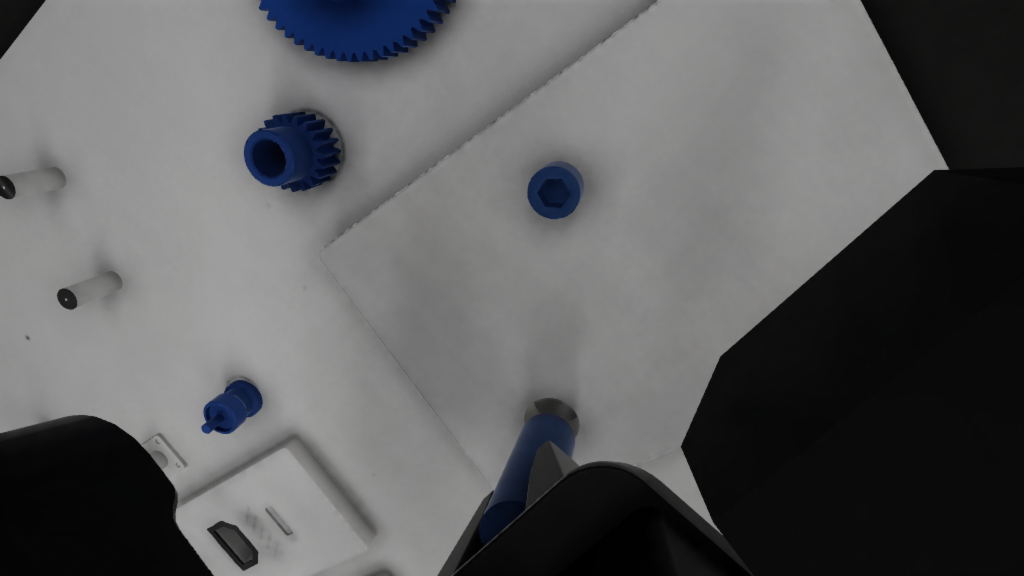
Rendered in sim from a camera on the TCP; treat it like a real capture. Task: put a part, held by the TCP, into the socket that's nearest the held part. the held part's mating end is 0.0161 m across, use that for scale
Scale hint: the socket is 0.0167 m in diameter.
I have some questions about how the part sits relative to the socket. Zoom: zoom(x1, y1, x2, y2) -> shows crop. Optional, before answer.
zoom(390, 326, 640, 576)
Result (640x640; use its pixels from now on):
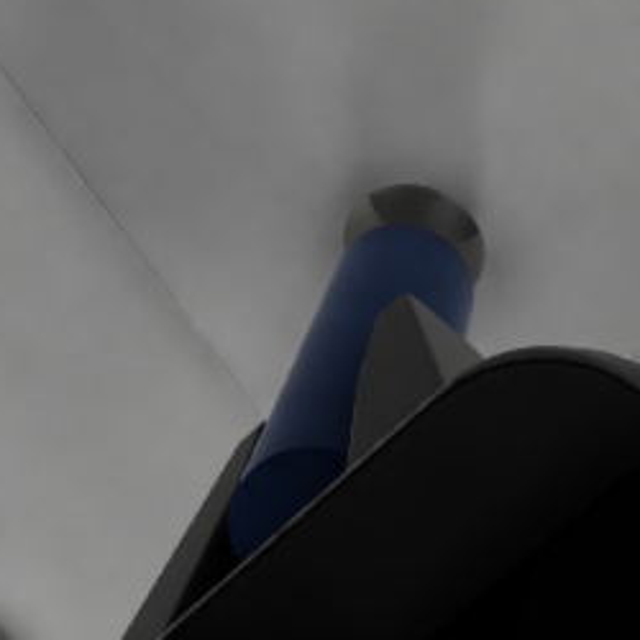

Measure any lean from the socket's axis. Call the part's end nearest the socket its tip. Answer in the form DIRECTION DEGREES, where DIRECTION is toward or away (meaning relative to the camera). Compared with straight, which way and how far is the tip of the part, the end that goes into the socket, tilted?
away 10.2

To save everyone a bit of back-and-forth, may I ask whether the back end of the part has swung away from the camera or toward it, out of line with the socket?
Toward

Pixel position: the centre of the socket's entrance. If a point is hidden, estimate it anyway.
(413, 247)

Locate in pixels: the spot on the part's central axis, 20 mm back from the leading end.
(376, 370)

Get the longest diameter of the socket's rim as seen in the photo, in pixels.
143

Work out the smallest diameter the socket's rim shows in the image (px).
119

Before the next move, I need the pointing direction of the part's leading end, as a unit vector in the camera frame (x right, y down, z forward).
[0.20, -0.17, 0.96]

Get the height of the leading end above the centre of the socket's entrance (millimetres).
7.8

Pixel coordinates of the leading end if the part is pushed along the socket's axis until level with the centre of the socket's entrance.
(416, 250)
